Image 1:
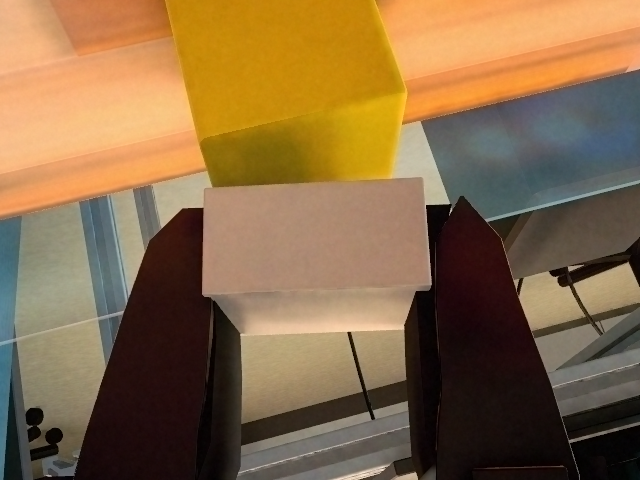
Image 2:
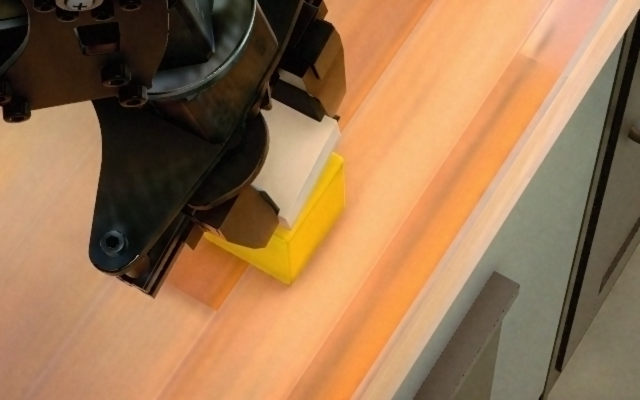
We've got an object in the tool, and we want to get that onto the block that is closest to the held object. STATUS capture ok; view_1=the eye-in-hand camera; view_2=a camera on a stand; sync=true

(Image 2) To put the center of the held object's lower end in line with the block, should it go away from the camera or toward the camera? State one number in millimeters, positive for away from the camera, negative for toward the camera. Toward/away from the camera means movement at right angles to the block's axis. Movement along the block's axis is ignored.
0.3
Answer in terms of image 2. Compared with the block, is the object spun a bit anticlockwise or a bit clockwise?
anticlockwise
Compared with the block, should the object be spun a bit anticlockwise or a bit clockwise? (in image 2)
clockwise
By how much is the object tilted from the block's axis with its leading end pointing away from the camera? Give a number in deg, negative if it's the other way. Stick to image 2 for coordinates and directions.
13
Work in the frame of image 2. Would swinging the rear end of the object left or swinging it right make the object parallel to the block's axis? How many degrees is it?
5° right
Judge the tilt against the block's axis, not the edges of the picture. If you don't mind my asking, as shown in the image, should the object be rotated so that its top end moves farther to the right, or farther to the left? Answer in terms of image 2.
Its top end should move 5° farther to the right.
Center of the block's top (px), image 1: (307, 167)
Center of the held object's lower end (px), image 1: (319, 218)
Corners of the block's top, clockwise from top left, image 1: (196, 142), (411, 92), (393, 186), (223, 227)
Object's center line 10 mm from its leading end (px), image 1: (321, 283)
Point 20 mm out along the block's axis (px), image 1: (342, 288)
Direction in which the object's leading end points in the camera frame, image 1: [-0.03, -0.95, 0.30]
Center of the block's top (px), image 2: (269, 173)
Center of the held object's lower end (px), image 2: (267, 159)
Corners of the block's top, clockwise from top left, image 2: (253, 107), (346, 157), (287, 242), (192, 190)
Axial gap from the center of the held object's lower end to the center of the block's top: 8.6 mm
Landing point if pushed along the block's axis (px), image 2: (269, 175)
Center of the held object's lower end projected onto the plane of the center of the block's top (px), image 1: (305, 167)
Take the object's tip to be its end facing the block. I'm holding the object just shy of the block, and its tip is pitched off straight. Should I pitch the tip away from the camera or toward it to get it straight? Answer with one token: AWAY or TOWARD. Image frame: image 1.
AWAY
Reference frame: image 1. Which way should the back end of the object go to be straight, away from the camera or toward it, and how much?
Toward the camera, 3 degrees.
